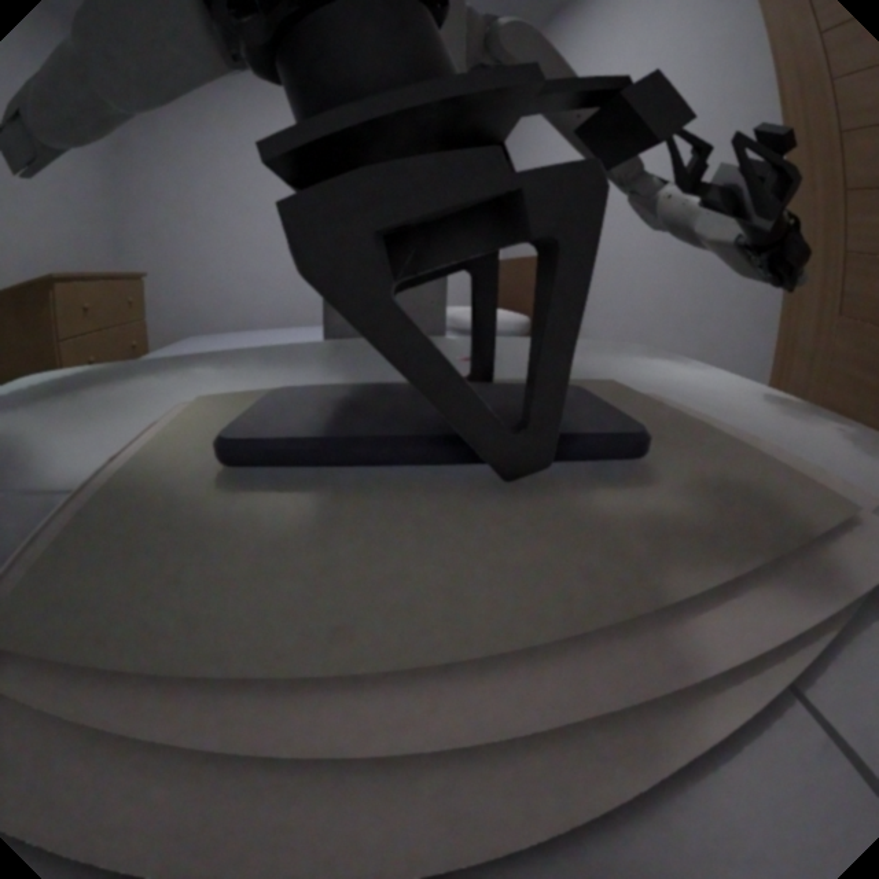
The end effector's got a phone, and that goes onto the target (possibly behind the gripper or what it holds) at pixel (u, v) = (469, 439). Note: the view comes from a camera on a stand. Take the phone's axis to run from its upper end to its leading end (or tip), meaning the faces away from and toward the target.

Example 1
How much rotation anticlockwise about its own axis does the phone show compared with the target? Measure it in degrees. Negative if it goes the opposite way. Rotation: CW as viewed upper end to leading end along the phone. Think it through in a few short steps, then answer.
Across its leading end, its midline runs from [247, 431] to [610, 426]
Matched to the target, that would run from [239, 441] to [598, 418]
So it's rolled about 8° clockwise
Answer: -8

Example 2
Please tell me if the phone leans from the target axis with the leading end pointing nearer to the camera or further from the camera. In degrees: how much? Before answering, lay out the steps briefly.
Leading end at [433, 428]
10 mm back along its center line: [434, 400]
If it were straight, that would be at [434, 401]
The difference has a component of 0.1 px further from the camera
At about 0.81 px/mm, that's 0.1 / 0.81 = 0.1 mm
Its upper end leans asin(0.1 / 10) = 1° that way, so its leading end points nearer to the camera
Answer: 1° nearer

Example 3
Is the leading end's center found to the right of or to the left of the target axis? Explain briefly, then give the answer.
Leading end at [433, 428], target at [469, 439]
Gap along the axis ≈ 3.3 mm
Pushed straight on, it lands at [433, 437]
Its miss has a component of 36.2 px to the left
Scale that way ≈ 2.84 px/mm
Offset = 36.2 / 2.84 = 12.7 mm
Answer: left
